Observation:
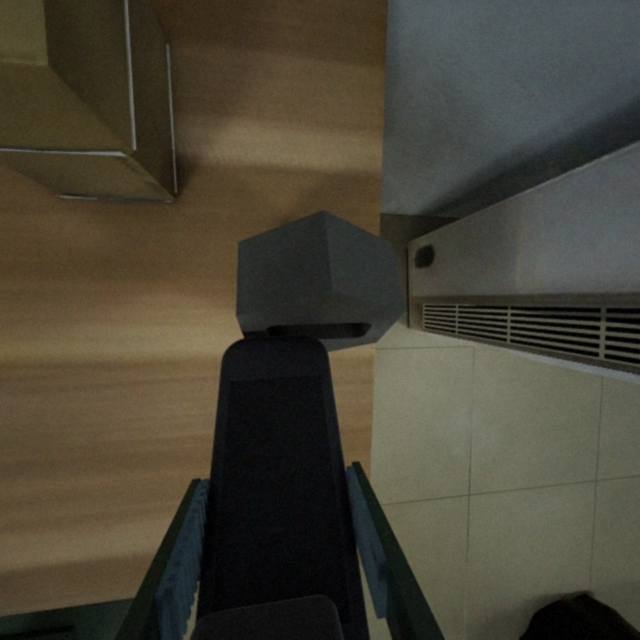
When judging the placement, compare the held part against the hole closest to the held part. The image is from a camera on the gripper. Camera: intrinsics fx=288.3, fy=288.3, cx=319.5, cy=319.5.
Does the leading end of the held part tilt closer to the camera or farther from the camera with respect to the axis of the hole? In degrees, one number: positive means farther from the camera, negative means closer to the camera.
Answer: 13
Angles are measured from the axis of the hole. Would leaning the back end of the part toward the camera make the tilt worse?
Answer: Yes
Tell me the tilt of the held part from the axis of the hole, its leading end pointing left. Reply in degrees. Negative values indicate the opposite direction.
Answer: 1
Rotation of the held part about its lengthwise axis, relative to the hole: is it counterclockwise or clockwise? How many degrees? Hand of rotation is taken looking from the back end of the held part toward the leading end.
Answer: counterclockwise, 1°
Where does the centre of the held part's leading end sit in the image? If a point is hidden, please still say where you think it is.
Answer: (276, 342)
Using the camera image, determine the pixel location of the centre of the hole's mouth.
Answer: (318, 332)
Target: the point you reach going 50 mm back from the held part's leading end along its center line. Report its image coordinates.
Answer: (278, 422)
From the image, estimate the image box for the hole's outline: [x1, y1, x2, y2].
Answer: [265, 322, 375, 341]
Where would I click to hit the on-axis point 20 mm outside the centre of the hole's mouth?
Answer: (321, 362)
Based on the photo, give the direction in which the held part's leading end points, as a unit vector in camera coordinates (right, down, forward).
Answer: [-0.11, -0.81, 0.58]
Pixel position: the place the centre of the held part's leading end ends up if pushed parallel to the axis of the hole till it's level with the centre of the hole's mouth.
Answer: (275, 334)
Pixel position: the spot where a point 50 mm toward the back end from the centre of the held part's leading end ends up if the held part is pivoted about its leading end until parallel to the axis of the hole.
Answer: (278, 426)
